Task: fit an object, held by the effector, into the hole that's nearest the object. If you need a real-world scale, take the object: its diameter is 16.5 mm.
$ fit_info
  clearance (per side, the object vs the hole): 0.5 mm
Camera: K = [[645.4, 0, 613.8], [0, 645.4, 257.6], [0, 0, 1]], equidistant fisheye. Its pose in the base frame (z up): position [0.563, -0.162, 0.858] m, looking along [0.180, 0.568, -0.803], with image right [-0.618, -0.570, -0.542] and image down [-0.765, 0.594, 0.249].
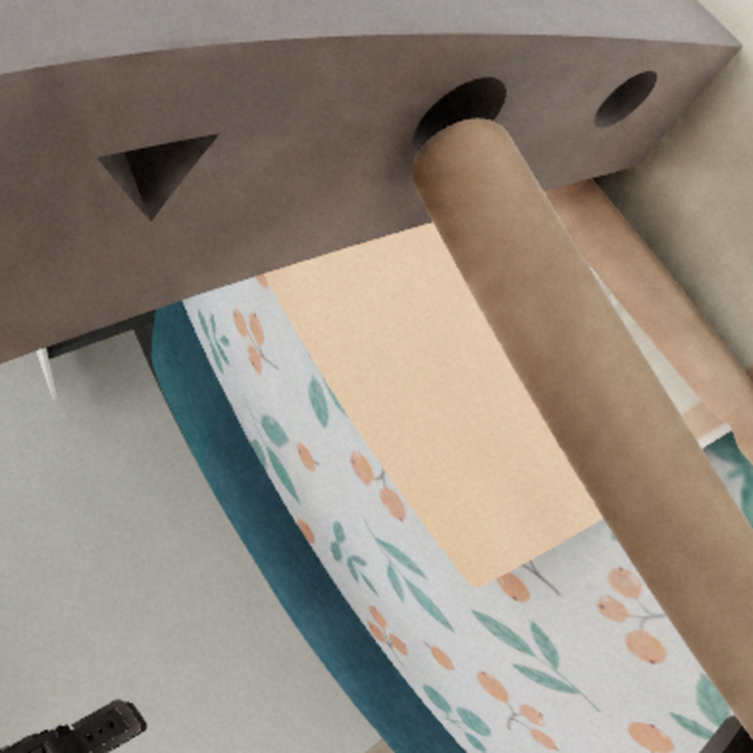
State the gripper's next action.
Swing the object's back end 7° to the right, pivoting on its leading end. Move the object 0.32 cm to the right. Then guide it straight in.
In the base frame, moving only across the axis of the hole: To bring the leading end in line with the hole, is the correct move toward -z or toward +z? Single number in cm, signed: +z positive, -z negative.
-0.21
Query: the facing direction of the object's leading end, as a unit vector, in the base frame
[0.99, -0.08, -0.10]
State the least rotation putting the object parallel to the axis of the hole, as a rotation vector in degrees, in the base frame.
[0, -5, 4]
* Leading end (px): (449, 138)
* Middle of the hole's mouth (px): (460, 118)
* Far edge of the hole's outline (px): (474, 138)
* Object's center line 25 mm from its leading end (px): (525, 272)
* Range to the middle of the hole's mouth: 10.3 cm
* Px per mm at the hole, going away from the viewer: 3.0
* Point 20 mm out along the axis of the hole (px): (533, 213)
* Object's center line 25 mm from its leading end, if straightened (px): (543, 261)
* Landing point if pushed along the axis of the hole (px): (444, 131)
